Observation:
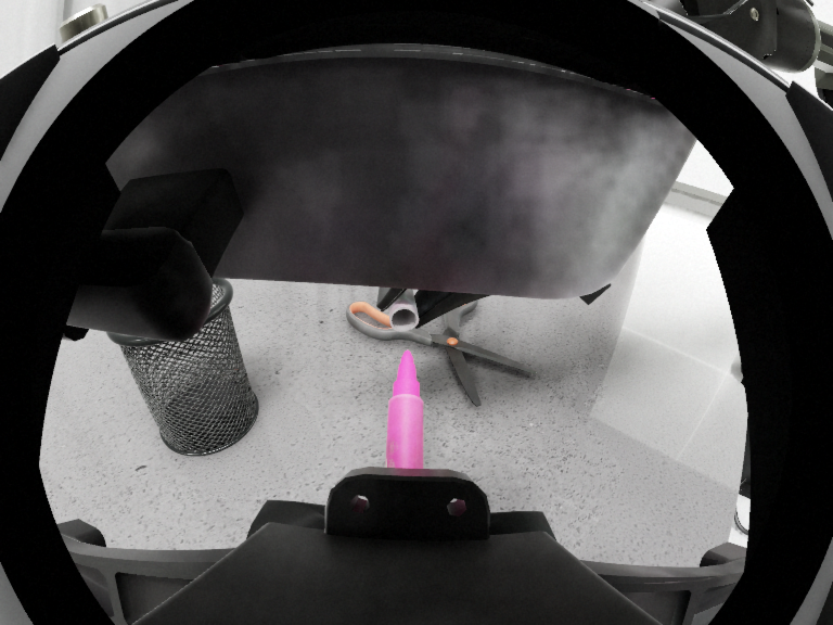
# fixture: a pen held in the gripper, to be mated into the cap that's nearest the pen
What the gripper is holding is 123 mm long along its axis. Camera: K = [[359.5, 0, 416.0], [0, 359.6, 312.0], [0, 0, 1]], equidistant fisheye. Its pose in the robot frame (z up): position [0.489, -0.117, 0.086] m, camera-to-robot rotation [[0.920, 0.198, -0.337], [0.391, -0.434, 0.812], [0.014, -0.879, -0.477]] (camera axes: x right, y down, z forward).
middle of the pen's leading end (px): (407, 350)
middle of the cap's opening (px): (403, 319)
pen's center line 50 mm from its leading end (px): (404, 457)
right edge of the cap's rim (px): (416, 317)
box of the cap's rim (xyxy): [391, 309, 416, 329]
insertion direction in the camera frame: [-0.11, -0.51, 0.85]
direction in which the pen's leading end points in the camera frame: [0.01, -0.80, 0.59]
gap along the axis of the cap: 0.022 m
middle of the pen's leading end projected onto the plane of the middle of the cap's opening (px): (403, 324)
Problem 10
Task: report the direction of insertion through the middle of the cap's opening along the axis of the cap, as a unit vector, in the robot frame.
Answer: [-0.49, 0.87, 0.04]
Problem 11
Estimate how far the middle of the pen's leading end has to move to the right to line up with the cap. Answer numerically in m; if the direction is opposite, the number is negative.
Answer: +0.001
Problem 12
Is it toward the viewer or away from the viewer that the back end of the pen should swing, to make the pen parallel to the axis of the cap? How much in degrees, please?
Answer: toward, 22°
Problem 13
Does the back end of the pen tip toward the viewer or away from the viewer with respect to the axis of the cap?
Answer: away
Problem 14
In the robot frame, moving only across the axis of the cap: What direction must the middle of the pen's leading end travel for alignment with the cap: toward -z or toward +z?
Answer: +z
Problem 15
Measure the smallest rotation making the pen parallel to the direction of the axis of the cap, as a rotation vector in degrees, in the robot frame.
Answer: [-20, -11, 6]
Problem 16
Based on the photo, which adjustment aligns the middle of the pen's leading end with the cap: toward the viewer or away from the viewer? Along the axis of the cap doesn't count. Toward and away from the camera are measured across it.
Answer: toward
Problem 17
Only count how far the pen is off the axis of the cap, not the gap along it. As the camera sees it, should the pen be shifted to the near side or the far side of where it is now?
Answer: the near side
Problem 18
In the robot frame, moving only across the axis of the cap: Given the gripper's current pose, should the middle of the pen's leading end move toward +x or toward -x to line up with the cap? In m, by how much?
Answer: 0.000 m
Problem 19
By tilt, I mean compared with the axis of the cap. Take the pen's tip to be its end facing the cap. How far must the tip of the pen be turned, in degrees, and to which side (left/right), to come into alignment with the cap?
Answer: 9 degrees, left
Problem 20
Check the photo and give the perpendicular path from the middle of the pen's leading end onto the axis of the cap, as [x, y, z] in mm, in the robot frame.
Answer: [0.2, 0.0, 2.9]
